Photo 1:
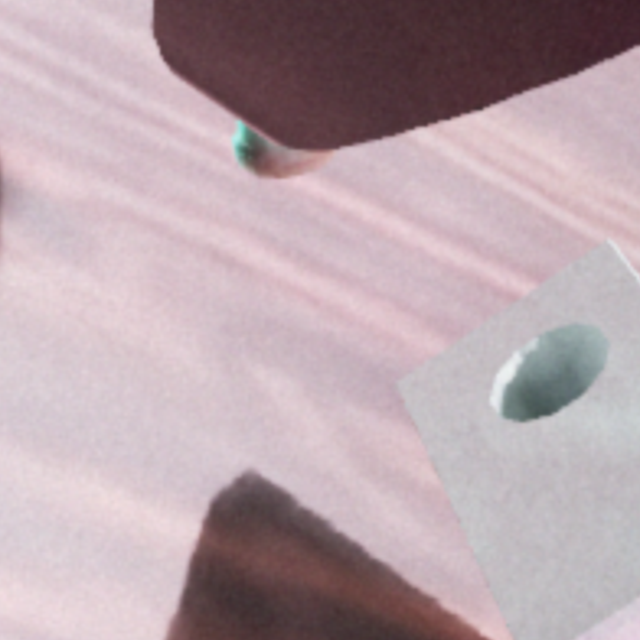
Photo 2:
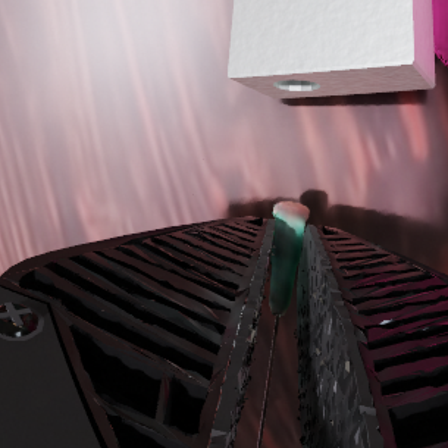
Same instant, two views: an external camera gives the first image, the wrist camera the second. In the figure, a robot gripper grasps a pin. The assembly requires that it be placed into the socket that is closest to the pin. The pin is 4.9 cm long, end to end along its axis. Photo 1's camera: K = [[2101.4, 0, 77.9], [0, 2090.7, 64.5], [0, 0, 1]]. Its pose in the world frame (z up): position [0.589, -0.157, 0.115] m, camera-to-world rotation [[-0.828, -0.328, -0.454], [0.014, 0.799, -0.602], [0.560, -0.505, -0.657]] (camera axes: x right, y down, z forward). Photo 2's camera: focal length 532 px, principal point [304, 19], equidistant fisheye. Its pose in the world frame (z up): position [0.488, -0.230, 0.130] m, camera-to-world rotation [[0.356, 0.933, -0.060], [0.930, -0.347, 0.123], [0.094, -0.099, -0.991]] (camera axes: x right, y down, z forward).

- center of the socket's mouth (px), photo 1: [549, 372]
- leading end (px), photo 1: [287, 150]
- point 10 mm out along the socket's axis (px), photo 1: [468, 266]
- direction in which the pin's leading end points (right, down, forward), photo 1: [0.18, 0.87, 0.47]
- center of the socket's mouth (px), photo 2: [296, 85]
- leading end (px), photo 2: [291, 209]
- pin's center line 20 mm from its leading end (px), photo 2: [278, 309]
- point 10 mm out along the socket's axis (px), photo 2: [294, 138]
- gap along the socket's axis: 23.1 mm
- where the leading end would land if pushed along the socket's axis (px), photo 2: [296, 92]
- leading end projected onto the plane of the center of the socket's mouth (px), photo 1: [479, 395]
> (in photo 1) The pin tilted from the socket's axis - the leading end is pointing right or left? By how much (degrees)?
25° left
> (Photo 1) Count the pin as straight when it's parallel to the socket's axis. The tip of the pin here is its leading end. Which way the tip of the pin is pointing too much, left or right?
It points too much to the left.
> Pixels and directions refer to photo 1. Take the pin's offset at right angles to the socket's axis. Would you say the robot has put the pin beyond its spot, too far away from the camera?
Yes
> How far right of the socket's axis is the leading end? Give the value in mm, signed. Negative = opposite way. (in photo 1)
-4.7
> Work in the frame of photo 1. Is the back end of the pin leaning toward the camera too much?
Yes
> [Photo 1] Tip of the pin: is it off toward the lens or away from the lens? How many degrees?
Away from the lens, 10°
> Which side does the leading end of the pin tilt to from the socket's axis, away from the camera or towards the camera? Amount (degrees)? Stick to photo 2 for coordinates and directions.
26° away
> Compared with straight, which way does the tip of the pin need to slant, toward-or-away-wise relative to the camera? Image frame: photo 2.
Toward the camera
